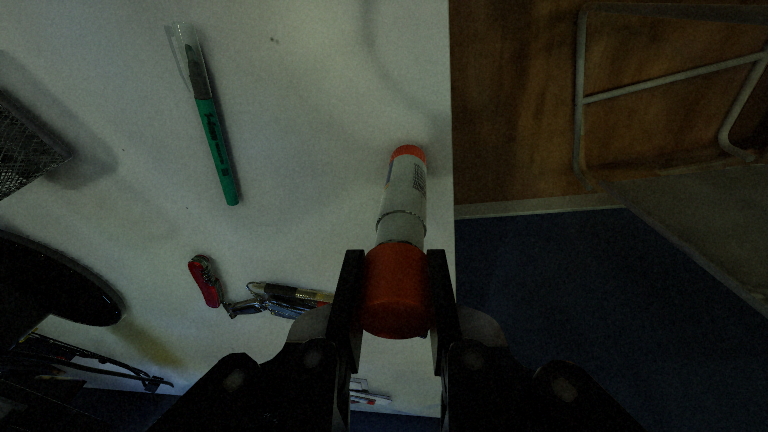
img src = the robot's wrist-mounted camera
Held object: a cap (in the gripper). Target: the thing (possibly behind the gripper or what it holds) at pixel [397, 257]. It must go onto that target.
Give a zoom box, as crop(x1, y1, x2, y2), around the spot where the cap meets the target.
crop(320, 160, 500, 340)
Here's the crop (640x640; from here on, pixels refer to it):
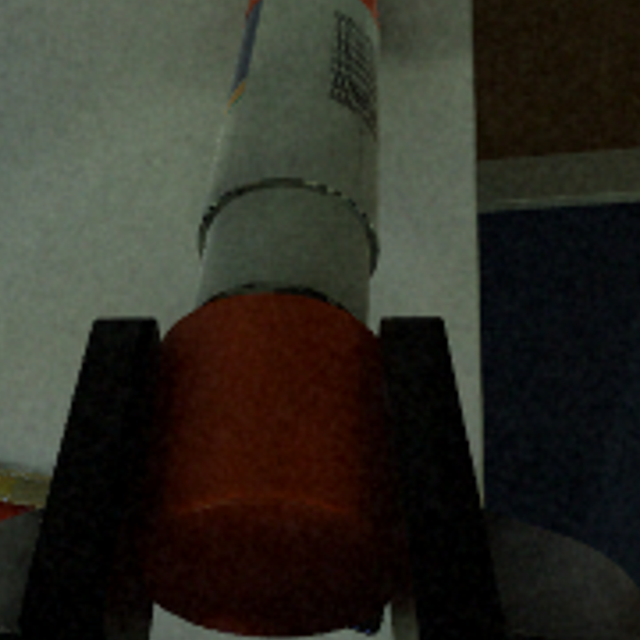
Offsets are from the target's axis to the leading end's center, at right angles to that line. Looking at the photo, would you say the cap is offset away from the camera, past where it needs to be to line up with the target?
No
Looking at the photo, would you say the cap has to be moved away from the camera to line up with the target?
Yes
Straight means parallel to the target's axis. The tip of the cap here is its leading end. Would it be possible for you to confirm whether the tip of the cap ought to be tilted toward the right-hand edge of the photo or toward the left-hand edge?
It ought to be tilted toward the right-hand edge.
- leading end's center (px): (271, 373)
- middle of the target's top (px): (276, 347)
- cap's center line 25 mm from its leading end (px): (265, 576)
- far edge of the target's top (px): (270, 405)
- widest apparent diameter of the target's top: 182 px
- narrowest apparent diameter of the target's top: 123 px
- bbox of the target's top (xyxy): [187, 281, 367, 406]
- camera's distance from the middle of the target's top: 12.8 cm
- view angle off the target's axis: 48°
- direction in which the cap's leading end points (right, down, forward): [0.06, -0.65, 0.76]
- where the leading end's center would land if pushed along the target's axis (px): (279, 300)
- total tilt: 4°
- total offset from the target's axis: 8.8 mm
